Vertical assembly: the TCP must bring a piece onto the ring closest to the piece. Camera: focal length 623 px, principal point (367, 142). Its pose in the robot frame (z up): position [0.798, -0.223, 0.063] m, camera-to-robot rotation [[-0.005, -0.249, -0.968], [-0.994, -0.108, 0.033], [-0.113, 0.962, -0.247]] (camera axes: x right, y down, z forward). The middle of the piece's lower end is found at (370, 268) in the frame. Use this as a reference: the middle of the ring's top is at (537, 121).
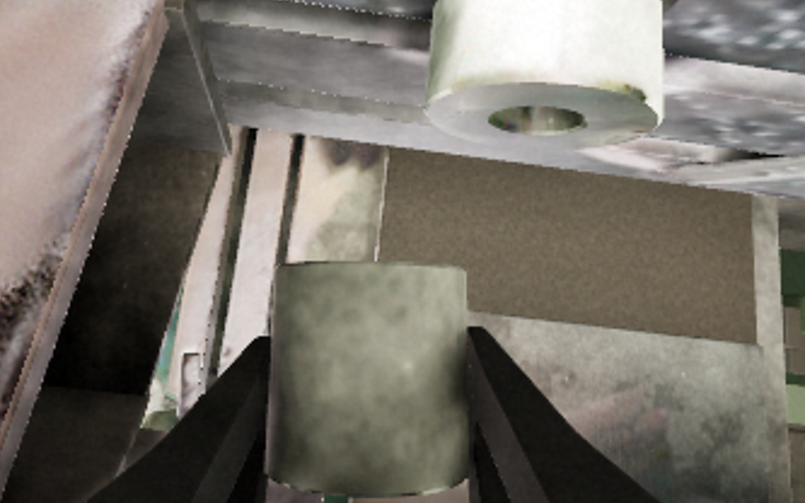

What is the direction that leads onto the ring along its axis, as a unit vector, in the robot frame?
[0.00, 0.00, -1.00]
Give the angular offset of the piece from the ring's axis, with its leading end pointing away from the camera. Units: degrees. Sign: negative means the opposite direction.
0
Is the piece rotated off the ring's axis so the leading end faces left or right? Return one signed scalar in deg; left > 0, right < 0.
6
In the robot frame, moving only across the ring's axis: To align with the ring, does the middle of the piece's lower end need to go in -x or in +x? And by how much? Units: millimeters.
8 mm +x
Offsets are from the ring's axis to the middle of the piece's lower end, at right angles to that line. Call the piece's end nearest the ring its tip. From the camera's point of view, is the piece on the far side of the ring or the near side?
The far side
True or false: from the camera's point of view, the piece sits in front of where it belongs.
False
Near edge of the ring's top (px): (557, 81)
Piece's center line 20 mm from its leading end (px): (368, 387)
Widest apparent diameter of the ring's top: 237 px
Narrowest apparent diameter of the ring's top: 70 px
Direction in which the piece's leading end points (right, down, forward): [0.02, -0.96, 0.26]
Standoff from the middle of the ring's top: 28 mm
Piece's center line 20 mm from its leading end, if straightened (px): (357, 386)
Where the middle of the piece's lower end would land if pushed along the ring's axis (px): (386, 118)
